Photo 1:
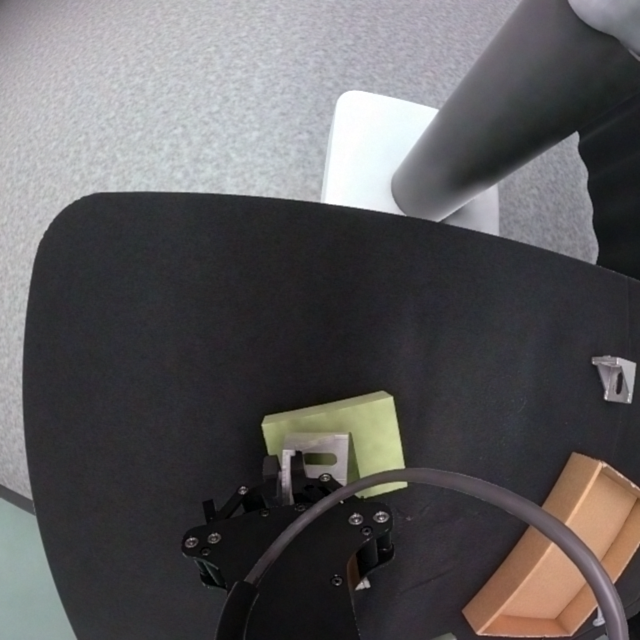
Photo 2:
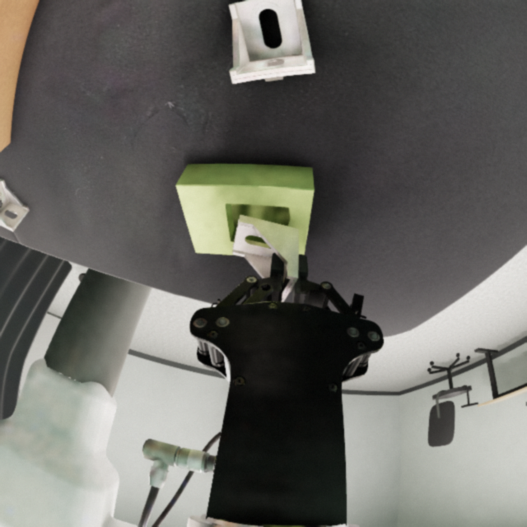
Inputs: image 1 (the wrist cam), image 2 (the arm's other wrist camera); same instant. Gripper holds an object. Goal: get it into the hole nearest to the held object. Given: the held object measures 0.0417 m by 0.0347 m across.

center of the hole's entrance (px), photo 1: (324, 464)
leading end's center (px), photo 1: (315, 456)
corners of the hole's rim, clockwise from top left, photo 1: (285, 445), (351, 431), (361, 480), (297, 493)
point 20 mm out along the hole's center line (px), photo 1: (326, 475)
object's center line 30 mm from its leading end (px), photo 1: (317, 473)
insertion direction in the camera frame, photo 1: [-0.06, 0.06, 1.00]
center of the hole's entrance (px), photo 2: (258, 225)
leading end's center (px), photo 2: (265, 236)
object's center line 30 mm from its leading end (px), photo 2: (260, 271)
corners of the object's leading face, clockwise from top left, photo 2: (240, 226), (291, 238), (288, 245), (239, 234)
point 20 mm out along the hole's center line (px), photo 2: (255, 247)
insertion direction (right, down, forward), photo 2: [0.10, -0.79, 0.61]
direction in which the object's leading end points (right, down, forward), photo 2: [0.10, -0.80, 0.59]
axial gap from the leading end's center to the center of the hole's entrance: 2.5 mm
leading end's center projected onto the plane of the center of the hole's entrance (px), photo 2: (265, 233)
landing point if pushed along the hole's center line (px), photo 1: (315, 455)
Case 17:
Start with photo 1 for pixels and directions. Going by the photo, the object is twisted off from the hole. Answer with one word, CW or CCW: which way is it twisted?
CW
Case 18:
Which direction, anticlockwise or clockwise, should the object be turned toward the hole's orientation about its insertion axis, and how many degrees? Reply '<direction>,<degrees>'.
anticlockwise,13.3
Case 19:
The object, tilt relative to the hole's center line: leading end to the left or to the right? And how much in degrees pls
left, 0.1 deg
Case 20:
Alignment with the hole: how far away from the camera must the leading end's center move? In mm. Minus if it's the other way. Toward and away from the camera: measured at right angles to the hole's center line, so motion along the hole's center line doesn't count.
7.2
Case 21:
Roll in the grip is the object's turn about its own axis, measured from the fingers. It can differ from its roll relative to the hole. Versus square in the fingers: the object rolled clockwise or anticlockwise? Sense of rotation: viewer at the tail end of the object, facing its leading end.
clockwise
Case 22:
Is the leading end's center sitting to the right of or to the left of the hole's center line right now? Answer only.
left
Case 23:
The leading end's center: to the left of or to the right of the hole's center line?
left
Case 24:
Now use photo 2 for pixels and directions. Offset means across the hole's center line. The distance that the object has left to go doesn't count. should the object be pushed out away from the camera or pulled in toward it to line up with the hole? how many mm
pulled in toward the camera, 6.9 mm
